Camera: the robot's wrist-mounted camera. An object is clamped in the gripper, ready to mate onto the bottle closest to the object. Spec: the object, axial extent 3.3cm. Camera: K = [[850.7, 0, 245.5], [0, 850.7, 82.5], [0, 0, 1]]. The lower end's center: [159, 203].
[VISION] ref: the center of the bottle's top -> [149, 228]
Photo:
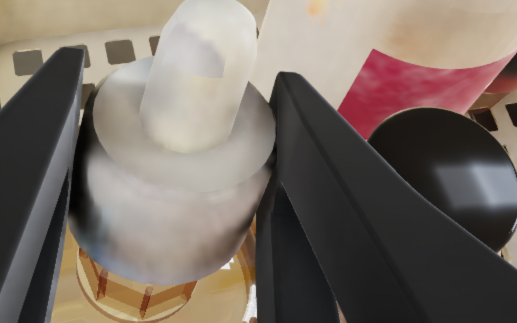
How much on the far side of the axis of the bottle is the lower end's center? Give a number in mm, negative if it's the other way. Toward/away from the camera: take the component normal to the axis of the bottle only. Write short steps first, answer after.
Lower end at [159, 203], bottle at [149, 228]
Gap along the axis ≈ 13.6 mm
Pushed straight on, it lands at [150, 238]
Its miss has a component of 10.1 px towards the camera
Scale that way ≈ 6.57 px/mm
Offset = 10.1 / 6.57 = 1.5 mm
Answer: -1.5

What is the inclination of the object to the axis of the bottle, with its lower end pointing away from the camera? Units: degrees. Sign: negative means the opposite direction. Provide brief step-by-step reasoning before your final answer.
If it were straight, the object would be seen about 22° from end-on
It's seen about 37° from end-on
Its tail end leans 37 - 22 = 15° away from the camera, so its lower end points towards the camera
Answer: -15

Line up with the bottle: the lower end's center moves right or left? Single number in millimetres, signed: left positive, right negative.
0.5

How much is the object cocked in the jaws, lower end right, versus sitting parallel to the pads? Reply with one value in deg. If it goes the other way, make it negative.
-1

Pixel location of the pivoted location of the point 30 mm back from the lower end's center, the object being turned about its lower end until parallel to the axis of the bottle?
[187, 94]
